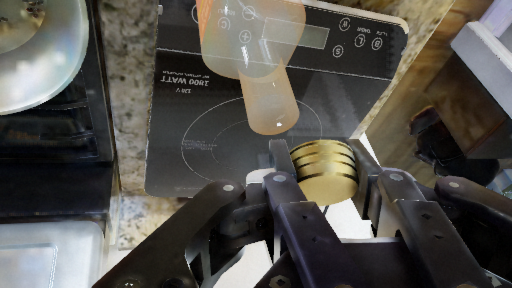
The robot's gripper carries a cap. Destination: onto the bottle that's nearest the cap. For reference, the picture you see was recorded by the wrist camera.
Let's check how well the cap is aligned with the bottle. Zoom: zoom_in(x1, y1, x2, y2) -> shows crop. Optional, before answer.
zoom_in(220, 40, 440, 260)
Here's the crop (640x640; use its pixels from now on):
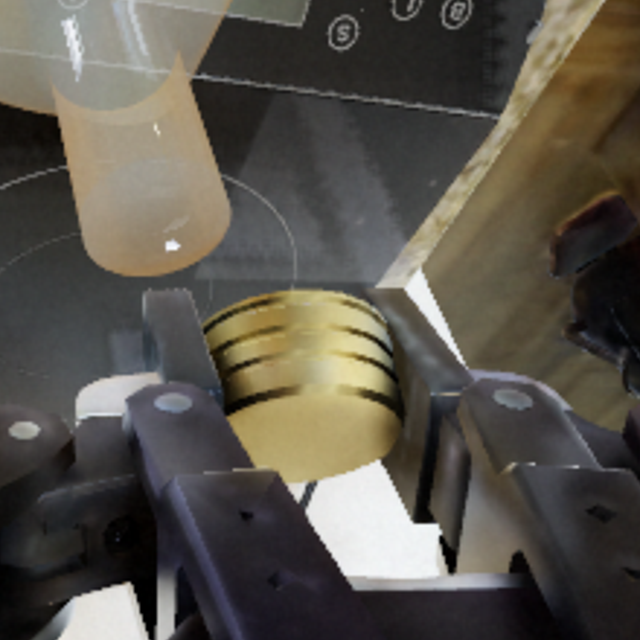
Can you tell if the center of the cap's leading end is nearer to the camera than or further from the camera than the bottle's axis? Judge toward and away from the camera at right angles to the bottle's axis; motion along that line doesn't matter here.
further
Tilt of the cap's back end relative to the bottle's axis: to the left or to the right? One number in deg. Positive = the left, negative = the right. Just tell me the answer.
8
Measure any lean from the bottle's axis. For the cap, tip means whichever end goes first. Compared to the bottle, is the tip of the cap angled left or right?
Right.
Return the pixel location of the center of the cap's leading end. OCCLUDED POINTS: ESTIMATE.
(286, 346)
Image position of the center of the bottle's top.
(157, 227)
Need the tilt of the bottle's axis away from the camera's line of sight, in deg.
49
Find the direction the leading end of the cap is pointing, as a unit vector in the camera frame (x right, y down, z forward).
[-0.03, -0.82, 0.57]
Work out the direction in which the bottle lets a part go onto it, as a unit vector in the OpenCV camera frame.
[-0.16, -0.78, 0.61]
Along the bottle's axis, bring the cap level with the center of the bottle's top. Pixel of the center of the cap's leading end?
(248, 235)
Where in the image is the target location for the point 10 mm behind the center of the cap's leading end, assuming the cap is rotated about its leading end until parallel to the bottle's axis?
(304, 399)
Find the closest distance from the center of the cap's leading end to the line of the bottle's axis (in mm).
16.7
